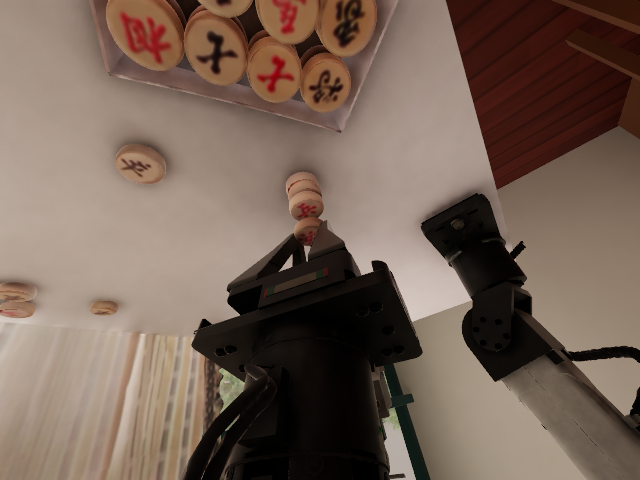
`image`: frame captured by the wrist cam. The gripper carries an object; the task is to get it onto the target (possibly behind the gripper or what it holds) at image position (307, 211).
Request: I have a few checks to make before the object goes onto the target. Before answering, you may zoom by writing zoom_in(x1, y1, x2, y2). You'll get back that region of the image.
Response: zoom_in(260, 170, 360, 270)
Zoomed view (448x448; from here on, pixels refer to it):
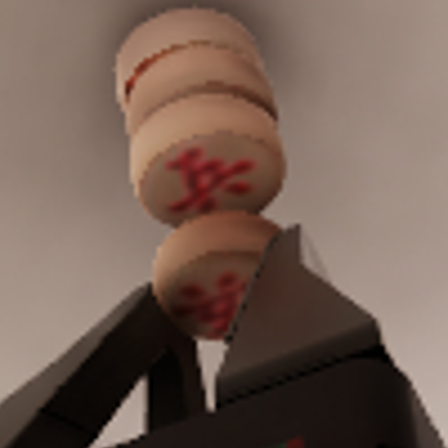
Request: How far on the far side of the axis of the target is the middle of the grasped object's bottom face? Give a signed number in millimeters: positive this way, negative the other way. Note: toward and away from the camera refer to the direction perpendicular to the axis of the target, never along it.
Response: 17.1
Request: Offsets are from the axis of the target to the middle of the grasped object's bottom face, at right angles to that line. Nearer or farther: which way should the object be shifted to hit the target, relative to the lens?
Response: Nearer
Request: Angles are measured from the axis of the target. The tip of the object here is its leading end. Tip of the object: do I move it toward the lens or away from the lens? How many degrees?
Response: Toward the lens, 5°
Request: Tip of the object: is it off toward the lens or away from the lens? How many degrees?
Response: Away from the lens, 5°
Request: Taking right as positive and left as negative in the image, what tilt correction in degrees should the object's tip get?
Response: -3°
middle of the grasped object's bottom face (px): (225, 257)
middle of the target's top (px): (213, 187)
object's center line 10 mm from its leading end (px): (230, 299)
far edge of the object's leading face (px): (234, 302)
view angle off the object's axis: 48°
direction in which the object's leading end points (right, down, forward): [-0.12, -0.77, 0.63]
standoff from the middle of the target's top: 2.3 mm
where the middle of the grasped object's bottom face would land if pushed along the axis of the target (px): (223, 248)
